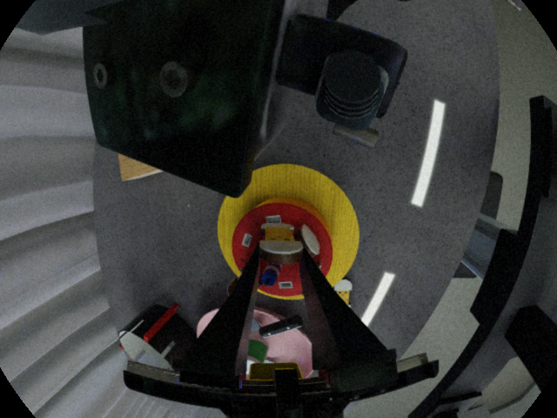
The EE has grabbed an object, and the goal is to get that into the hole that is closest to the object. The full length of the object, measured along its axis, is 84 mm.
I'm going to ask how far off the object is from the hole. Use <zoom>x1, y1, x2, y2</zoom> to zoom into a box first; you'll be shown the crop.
<zoom>230, 170, 330, 270</zoom>
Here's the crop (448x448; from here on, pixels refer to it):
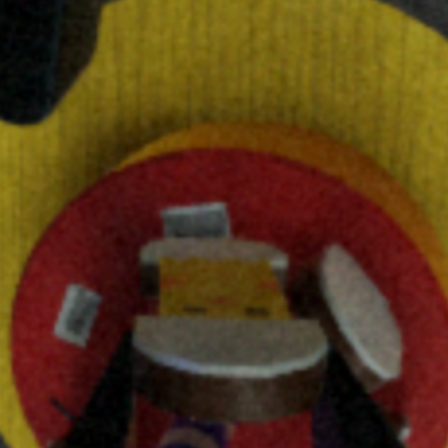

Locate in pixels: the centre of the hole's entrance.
[195, 224]

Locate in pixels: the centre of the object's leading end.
[205, 239]

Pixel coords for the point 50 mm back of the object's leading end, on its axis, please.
[220, 312]

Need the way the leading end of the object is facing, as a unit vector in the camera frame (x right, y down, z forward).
[-0.06, -0.17, 0.98]

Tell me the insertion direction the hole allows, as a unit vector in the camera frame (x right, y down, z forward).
[0.20, -0.22, 0.95]

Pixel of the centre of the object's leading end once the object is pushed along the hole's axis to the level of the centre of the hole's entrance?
[211, 232]

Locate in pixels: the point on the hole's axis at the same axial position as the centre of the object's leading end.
[190, 231]

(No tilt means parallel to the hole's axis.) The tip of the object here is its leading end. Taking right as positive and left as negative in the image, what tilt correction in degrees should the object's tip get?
15°

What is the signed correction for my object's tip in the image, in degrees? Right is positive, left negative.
15°

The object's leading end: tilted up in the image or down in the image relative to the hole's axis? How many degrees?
down, 3°

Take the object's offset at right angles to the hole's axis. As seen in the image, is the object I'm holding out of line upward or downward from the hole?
downward

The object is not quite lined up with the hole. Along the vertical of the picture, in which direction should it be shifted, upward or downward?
Upward

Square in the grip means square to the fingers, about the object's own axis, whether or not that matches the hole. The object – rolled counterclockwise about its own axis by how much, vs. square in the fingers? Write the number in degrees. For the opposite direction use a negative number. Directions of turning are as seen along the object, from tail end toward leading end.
-1

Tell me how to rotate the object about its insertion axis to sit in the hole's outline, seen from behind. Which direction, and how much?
Counterclockwise, 12 degrees

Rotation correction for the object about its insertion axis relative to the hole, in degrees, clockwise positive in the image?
-12
